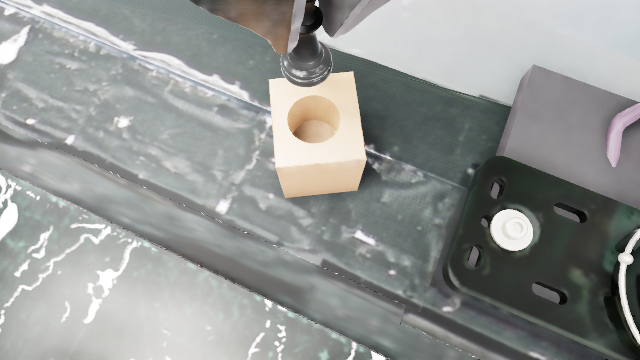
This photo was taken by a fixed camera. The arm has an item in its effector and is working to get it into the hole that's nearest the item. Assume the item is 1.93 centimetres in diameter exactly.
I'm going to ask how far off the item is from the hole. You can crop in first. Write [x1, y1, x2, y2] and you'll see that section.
[170, 0, 380, 210]
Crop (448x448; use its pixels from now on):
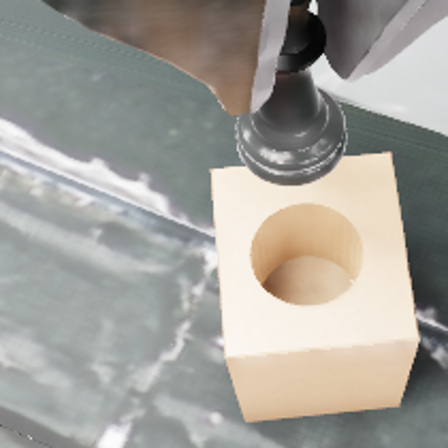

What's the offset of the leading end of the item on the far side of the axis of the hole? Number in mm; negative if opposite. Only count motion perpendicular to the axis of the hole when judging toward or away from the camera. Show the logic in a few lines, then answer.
Leading end at [292, 142], hole at [306, 253]
Gap along the axis ≈ 28.5 mm
Pushed straight in, it lands at [296, 220]
Its miss has a component of 33.3 px to the far side
Scale that way ≈ 4.33 px/mm
Offset = 33.3 / 4.33 = 7.7 mm
=> 7.7

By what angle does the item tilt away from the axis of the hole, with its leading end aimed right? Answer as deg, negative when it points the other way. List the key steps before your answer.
Leading end at [292, 142]
20 mm back along its center line: [285, 61]
If it were straight, that would be at [287, 68]
The difference has a component of 2.1 px left
At about 6.43 px/mm, that's 2.1 / 6.43 = 0.3 mm
Its upper end leans asin(0.3 / 20) = 1° that way, so its leading end points right
=> 1

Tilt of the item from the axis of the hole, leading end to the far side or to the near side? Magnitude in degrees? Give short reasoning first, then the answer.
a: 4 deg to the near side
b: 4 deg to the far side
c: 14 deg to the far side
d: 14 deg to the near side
If it were straight, the item would be seen about 34° from end-on
It's seen about 38° from end-on
Its upper end leans 38 - 34 = 4° to the far side, so its leading end points to the near side
=> a
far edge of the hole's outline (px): [304, 203]
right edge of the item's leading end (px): [346, 139]
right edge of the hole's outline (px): [363, 251]
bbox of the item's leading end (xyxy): [237, 99, 346, 188]
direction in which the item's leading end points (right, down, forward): [0.02, 0.37, 0.93]
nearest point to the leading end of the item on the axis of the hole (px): [304, 180]
